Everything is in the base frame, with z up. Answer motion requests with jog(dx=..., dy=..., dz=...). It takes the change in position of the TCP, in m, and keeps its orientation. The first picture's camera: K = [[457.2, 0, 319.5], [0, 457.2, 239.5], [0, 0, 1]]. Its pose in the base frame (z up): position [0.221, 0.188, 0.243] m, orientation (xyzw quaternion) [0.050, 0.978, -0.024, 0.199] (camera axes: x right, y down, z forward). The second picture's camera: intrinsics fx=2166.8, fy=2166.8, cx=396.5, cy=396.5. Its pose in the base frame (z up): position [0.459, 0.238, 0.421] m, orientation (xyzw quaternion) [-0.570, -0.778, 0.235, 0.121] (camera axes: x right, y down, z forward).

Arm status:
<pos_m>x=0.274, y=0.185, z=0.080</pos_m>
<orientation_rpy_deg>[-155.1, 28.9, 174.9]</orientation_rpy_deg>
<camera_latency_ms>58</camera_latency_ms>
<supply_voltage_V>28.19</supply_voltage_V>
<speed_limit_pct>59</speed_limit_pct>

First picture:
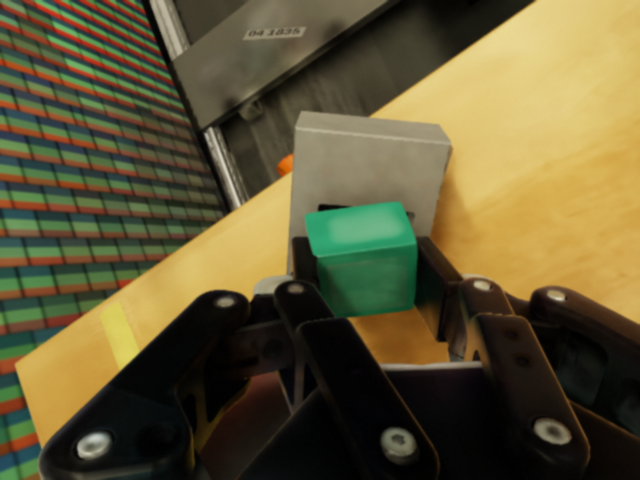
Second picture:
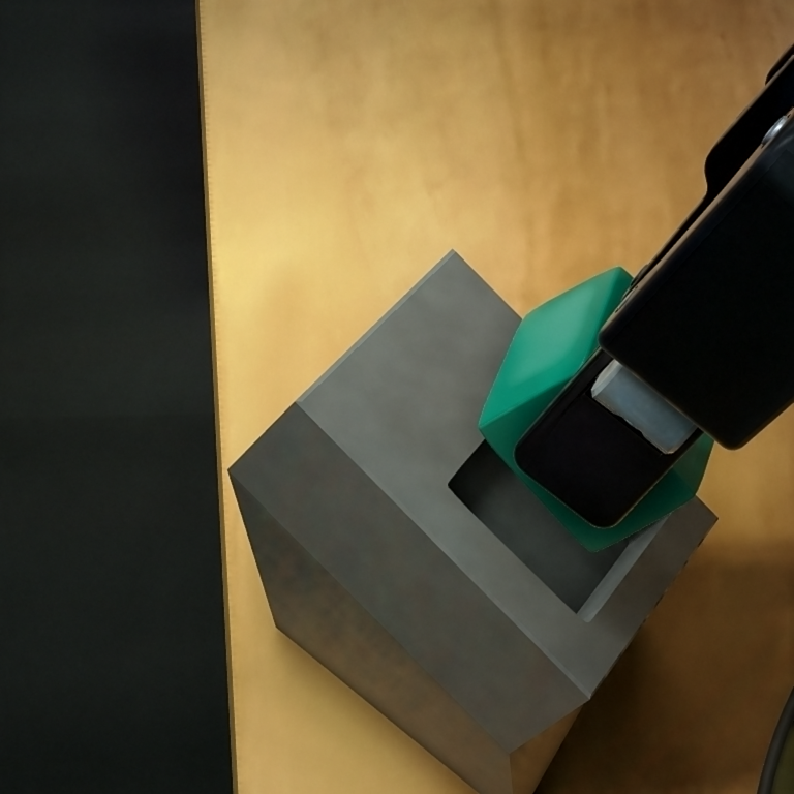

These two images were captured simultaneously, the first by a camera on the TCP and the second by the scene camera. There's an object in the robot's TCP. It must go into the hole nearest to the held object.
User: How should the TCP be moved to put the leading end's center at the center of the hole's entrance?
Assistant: jog(dx=0.003, dy=0.002, dz=-0.017)
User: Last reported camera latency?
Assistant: 58 ms
